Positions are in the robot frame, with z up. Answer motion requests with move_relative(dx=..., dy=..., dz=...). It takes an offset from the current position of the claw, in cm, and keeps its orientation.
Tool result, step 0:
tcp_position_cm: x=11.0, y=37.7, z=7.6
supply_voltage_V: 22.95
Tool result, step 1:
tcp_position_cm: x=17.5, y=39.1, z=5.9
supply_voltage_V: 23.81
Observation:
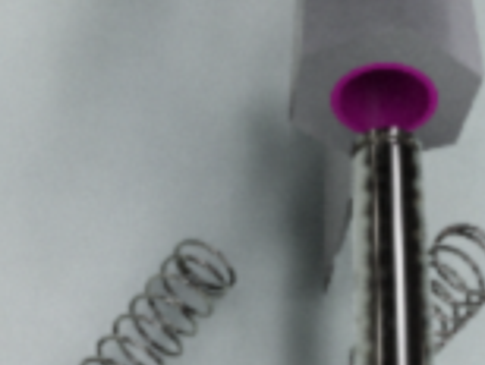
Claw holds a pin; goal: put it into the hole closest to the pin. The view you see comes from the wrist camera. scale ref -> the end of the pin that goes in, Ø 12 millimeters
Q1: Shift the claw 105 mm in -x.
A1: move_relative(dx=-10.5, dy=0.0, dz=0.0)
